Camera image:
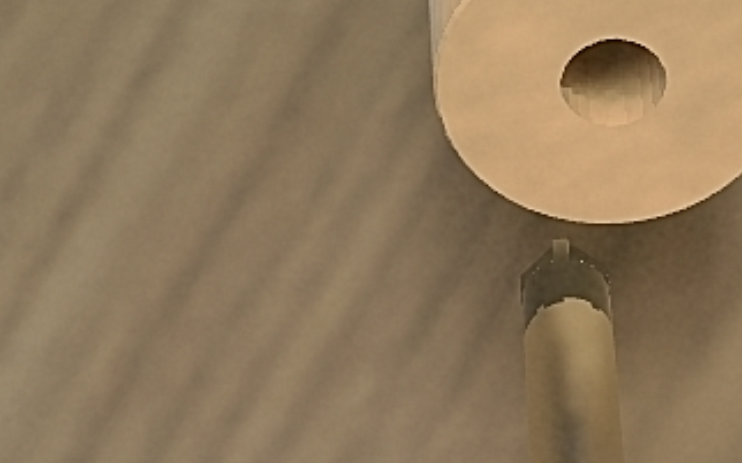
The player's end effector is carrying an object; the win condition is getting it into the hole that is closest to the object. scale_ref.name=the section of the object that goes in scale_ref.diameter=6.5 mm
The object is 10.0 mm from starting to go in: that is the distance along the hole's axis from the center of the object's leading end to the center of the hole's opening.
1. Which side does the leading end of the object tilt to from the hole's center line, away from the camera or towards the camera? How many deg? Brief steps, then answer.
Leading end at [562, 252]
20 mm back along its center line: [571, 382]
If it were straight, that would be at [577, 419]
The difference has a component of 34.8 px towards the camera
At about 10.6 px/mm, that's 34.8 / 10.6 = 3.3 mm
Its rear end leans asin(3.3 / 20) = 9° that way, so its leading end points away from the camera
=> Away, 9°
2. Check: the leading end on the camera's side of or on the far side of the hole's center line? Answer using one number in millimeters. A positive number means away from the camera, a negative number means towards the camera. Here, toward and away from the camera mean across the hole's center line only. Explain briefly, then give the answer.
Leading end at [562, 252], hole at [613, 82]
Gap along the axis ≈ 10.0 mm
Pushed straight in, it lands at [556, 175]
Its miss has a component of 86.5 px away from the camera
Scale that way ≈ 10.43 px/mm
Offset = 86.5 / 10.43 = 8.3 mm
=> +8.3
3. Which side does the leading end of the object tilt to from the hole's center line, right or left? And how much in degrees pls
0°
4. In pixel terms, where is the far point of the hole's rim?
[617, 125]
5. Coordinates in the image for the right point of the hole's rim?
[666, 77]
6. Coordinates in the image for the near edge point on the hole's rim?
[609, 39]
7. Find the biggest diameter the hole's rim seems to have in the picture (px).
106 px
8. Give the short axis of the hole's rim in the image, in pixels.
86 px
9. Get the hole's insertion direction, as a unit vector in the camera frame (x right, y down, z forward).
[-0.05, -0.63, 0.77]
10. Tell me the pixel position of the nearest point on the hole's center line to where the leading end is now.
[621, 159]
